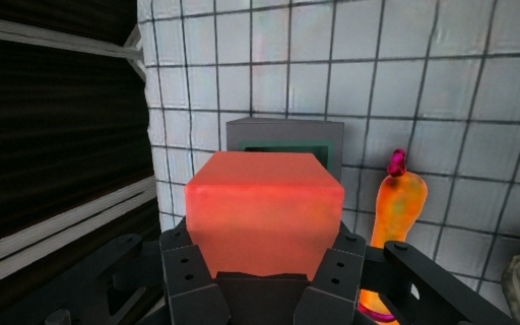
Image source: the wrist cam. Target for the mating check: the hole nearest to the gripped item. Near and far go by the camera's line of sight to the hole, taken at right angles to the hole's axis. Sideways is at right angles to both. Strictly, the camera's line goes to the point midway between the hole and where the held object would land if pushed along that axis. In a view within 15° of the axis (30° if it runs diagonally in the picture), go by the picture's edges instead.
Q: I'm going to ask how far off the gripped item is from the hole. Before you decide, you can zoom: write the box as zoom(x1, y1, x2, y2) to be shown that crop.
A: zoom(150, 40, 380, 270)
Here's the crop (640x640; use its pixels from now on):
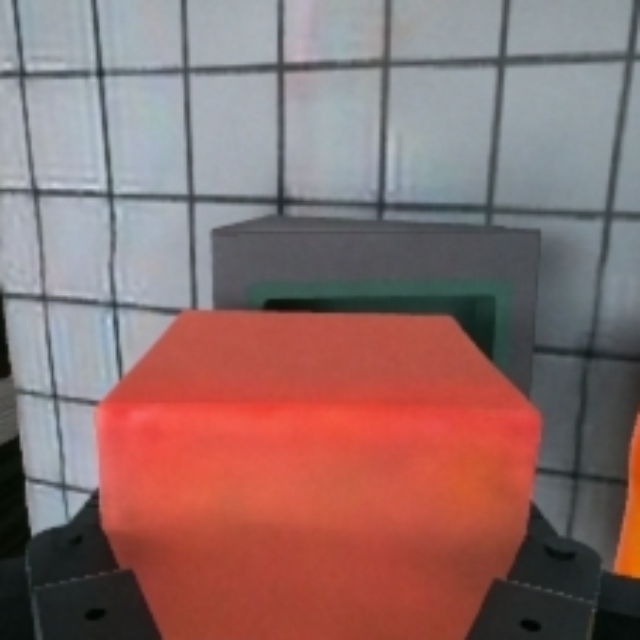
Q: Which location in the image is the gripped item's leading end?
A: (313, 437)
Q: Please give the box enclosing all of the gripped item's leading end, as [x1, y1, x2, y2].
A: [179, 308, 453, 552]
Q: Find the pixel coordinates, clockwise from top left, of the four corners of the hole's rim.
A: (263, 298), (496, 294), (485, 510), (266, 523)
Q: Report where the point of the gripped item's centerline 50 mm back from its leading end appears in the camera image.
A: (311, 543)
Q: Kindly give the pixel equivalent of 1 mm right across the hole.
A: 3.3
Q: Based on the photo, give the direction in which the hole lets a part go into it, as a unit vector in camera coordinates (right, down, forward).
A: [-0.12, -0.19, 0.97]
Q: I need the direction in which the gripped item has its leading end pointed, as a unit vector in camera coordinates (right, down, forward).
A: [0.02, -0.28, 0.96]
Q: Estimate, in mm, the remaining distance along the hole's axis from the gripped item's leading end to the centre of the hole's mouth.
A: 22.6 mm
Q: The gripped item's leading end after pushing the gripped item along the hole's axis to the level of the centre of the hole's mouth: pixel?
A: (303, 411)
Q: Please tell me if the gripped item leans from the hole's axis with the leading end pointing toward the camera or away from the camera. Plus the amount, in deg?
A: 0°
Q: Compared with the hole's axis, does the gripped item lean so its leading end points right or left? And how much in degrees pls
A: Right, 9°
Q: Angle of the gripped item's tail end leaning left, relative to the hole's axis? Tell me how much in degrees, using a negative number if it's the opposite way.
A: 9
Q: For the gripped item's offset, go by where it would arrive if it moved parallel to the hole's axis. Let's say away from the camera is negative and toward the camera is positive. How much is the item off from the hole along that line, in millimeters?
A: +12.2 mm
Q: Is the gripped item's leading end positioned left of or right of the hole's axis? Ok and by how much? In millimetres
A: Left, 20.2 mm
